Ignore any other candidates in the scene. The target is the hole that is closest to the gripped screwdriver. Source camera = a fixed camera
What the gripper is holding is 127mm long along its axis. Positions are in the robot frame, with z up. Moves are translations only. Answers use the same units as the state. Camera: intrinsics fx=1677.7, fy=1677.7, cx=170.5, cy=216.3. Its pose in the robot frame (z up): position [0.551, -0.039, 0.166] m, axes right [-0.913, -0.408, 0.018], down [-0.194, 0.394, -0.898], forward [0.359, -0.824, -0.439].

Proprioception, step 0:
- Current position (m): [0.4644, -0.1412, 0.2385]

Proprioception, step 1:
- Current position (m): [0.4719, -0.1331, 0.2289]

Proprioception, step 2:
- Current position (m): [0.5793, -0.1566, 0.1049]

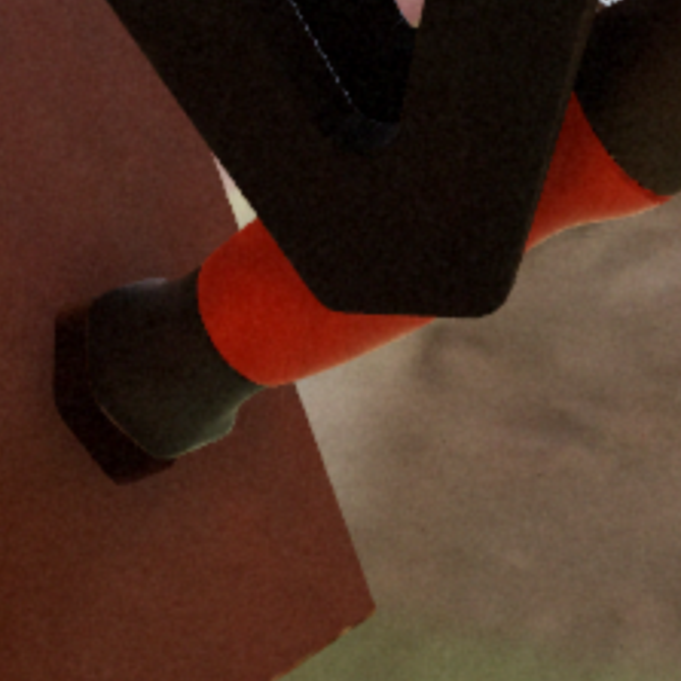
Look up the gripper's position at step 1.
[0.4719, -0.1331, 0.2289]
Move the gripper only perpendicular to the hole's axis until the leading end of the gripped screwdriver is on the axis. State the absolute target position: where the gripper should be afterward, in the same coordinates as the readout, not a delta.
[0.5794, -0.1564, 0.1050]
